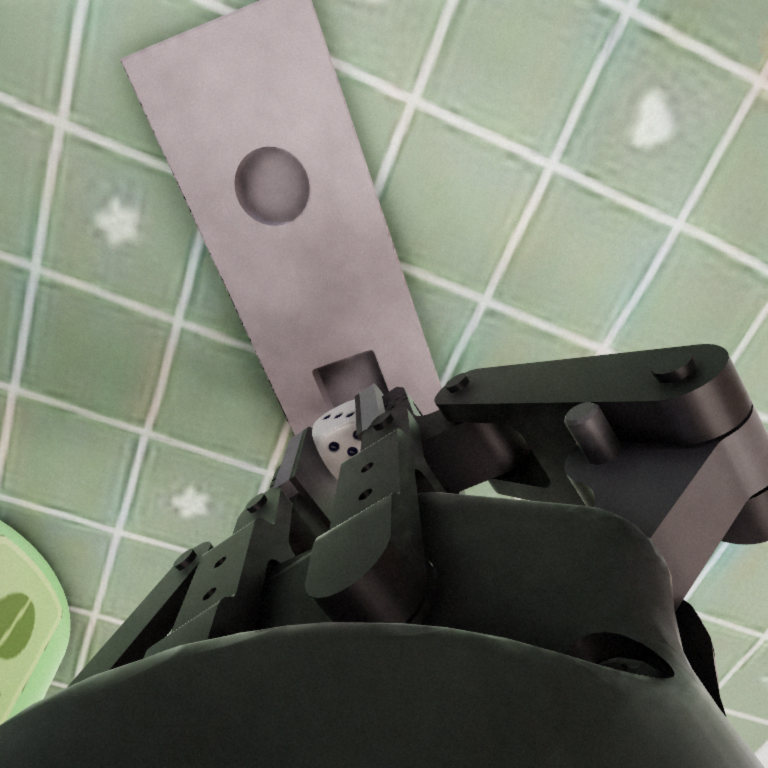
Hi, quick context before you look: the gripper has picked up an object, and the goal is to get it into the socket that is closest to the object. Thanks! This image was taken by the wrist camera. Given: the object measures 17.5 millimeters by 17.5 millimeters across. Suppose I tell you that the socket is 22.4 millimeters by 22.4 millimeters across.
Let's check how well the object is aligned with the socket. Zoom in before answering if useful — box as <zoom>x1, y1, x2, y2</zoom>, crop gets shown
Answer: <zoom>290, 320, 460, 490</zoom>
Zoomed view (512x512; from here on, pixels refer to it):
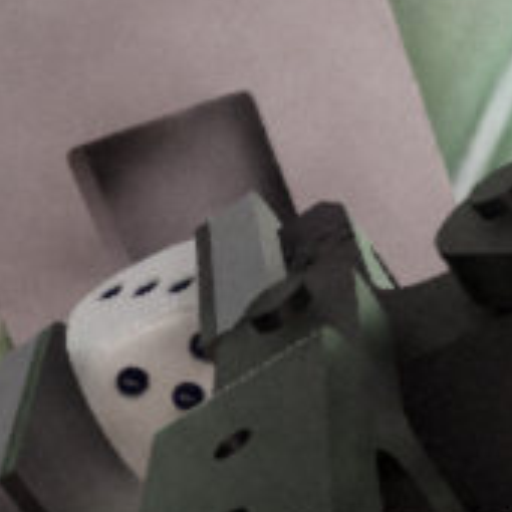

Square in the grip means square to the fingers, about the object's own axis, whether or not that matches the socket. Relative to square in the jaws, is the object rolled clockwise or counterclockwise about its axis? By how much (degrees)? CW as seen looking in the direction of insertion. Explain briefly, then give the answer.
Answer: Across its leading end, its midline runs from (108, 364) to (258, 289)
Square in the fingers, that would run from (113, 372) to (253, 281)
So it's rolled about 7° clockwise
So: 7° clockwise

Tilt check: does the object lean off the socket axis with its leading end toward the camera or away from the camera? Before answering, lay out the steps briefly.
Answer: Leading end at (183, 327)
10 mm back along its center line: (185, 366)
If it were straight, that would be at (180, 373)
The difference has a component of 7.4 px toward the camera
At about 9.13 px/mm, that's 7.4 / 9.13 = 0.8 mm
Its rear end leans asin(0.8 / 10) = 5° that way, so its leading end points away from the camera
So: Away

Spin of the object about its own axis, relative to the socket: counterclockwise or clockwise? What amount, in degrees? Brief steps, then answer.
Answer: Across its leading end, its midline runs from (108, 364) to (258, 289)
Matched to the socket, that would run from (103, 356) to (262, 298)
So it's rolled about 7° counterclockwise
So: 7° counterclockwise

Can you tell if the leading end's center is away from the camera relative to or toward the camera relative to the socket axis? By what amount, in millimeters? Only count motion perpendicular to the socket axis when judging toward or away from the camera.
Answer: 4.3 mm away

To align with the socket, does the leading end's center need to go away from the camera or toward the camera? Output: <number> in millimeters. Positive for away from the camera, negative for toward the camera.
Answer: -4.3

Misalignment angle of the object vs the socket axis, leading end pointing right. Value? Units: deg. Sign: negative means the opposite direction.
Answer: -3

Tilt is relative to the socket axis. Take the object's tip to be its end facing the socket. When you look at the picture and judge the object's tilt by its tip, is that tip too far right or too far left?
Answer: The tip is too far left.
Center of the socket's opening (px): (190, 206)
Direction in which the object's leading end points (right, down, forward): [-0.08, -0.30, 0.95]
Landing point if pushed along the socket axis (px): (188, 240)
